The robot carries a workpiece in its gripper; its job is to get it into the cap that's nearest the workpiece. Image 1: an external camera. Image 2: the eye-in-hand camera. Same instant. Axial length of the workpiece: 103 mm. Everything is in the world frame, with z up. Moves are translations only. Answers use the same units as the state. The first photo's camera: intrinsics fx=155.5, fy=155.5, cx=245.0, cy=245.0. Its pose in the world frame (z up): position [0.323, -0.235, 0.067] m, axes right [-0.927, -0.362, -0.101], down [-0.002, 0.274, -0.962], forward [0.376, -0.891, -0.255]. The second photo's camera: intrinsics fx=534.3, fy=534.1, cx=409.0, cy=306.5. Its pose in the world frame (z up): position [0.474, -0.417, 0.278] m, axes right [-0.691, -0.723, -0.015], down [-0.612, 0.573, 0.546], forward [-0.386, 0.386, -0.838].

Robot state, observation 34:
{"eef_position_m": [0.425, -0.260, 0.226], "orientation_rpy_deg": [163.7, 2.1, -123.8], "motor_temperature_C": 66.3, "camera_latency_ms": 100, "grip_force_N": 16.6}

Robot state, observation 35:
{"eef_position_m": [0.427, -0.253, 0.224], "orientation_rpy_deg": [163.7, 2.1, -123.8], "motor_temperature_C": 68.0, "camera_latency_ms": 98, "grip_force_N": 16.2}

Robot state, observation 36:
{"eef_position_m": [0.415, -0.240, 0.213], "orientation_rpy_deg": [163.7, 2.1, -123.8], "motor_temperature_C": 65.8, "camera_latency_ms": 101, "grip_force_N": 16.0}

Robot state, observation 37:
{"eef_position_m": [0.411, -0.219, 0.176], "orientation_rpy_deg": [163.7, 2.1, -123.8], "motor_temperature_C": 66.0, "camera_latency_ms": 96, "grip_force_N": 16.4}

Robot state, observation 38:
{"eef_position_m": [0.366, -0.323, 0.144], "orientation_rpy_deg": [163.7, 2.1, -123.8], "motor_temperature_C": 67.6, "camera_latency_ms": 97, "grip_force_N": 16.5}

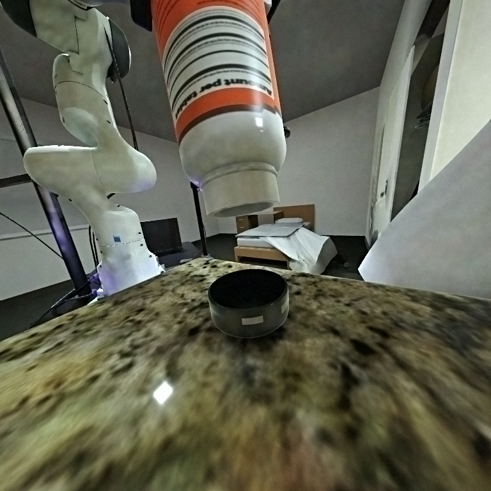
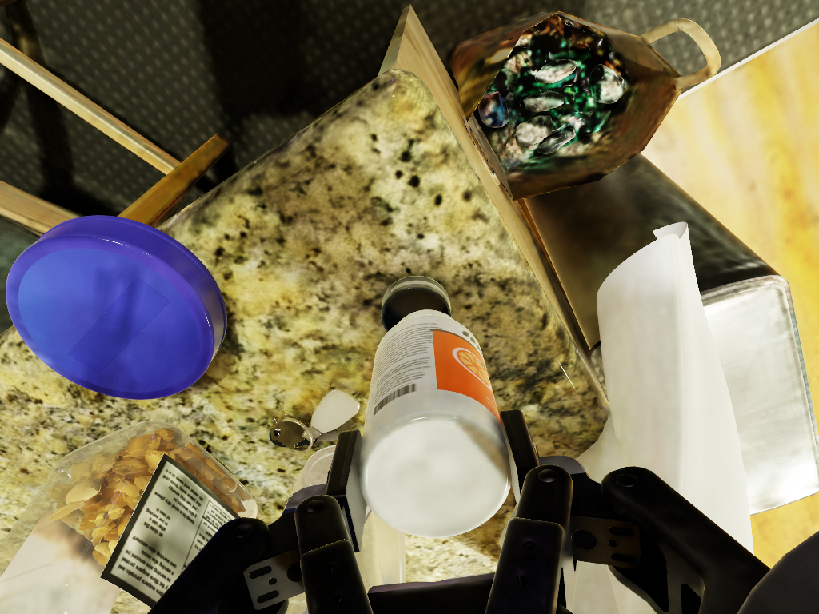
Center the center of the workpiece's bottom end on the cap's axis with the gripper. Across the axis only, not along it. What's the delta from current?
[-0.002, 0.010, 0.000]

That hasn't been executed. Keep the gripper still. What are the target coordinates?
[0.366, -0.323, 0.144]
